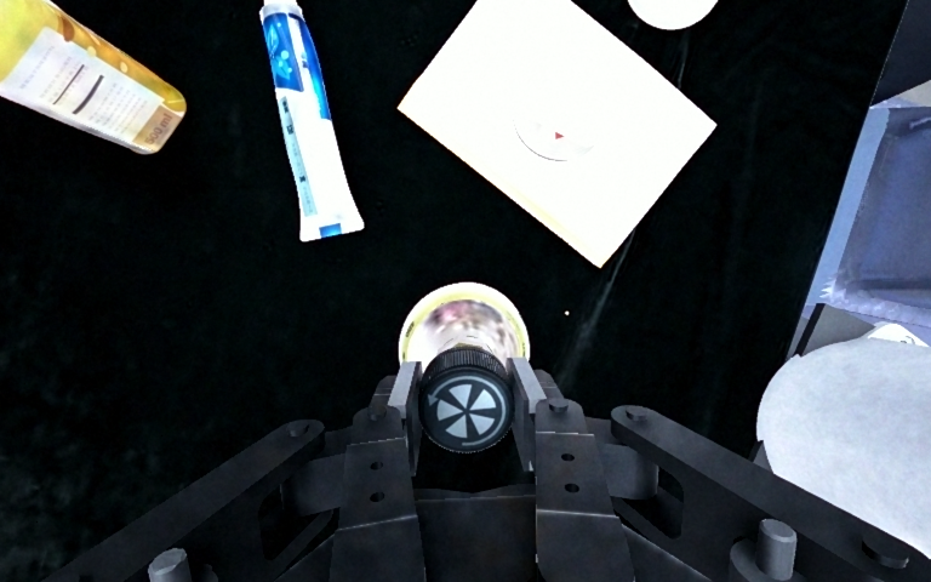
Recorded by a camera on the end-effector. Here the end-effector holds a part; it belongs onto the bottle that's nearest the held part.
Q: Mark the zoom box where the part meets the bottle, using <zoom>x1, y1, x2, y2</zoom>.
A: <zoom>420, 300, 560, 440</zoom>
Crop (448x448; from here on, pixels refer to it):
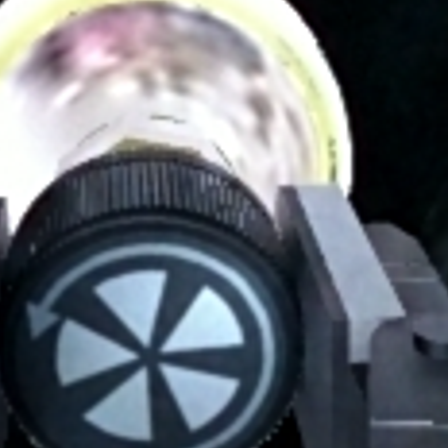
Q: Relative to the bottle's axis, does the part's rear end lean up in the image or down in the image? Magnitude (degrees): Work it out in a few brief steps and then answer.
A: Leading end at (146,280)
10 mm back along its center line: (148,325)
If it were straight, that would be at (147,303)
The difference has a component of 23.4 px down in the image
At about 9.63 px/mm, that's 23.4 / 9.63 = 2.4 mm
Its rear end leans asin(2.4 / 10) = 14° that way, so its leading end points up in the image
So: Down, 14°
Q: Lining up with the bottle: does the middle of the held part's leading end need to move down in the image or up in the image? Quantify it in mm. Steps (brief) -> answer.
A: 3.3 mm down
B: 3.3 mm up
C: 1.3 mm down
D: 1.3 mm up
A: Leading end at (146,280), bottle at (147,230)
Gap along the axis ≈ 11.7 mm
Pushed straight on, it lands at (145,258)
Its miss has a component of 27.3 px down in the image
Scale that way ≈ 8.37 px/mm
Offset = 27.3 / 8.37 = 3.3 mm
So: B
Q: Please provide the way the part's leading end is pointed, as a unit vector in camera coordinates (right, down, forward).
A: [-0.02, -0.25, 0.97]
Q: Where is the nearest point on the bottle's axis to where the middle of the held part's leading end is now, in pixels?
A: (148,251)
